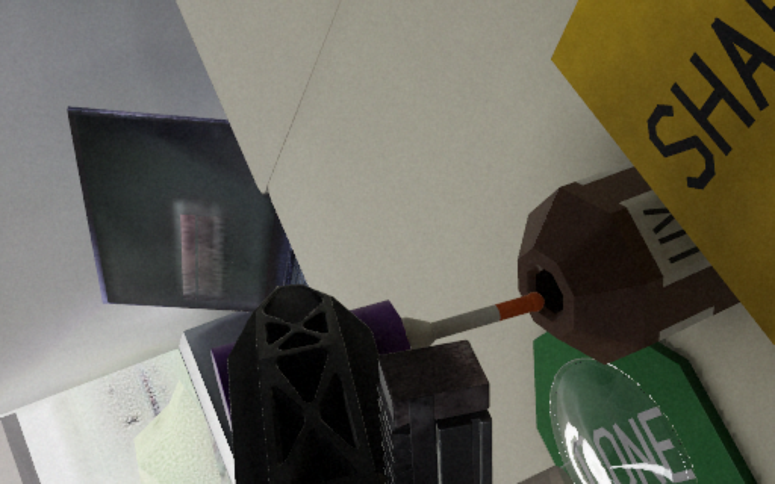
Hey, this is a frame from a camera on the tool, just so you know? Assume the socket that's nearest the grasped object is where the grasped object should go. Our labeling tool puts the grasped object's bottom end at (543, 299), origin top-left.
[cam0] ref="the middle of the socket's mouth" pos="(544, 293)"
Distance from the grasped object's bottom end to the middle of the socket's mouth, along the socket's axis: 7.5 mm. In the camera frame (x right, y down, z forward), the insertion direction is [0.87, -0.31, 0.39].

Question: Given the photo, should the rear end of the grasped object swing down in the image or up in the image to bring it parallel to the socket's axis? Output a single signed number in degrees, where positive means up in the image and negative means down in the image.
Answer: -6

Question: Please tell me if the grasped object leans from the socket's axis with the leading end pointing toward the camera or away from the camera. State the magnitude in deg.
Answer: toward, 8°

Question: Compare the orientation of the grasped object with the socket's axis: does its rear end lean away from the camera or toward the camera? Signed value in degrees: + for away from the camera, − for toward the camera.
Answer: 8

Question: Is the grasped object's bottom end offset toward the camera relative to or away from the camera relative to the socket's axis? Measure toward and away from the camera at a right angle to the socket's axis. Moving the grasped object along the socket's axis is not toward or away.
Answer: toward

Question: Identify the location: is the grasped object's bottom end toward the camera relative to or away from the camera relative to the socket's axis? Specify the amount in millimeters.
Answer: toward, 10.6 mm
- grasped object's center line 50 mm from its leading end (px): (338, 358)
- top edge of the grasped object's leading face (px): (540, 290)
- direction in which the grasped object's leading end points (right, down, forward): [0.94, -0.24, 0.25]
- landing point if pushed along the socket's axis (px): (568, 288)
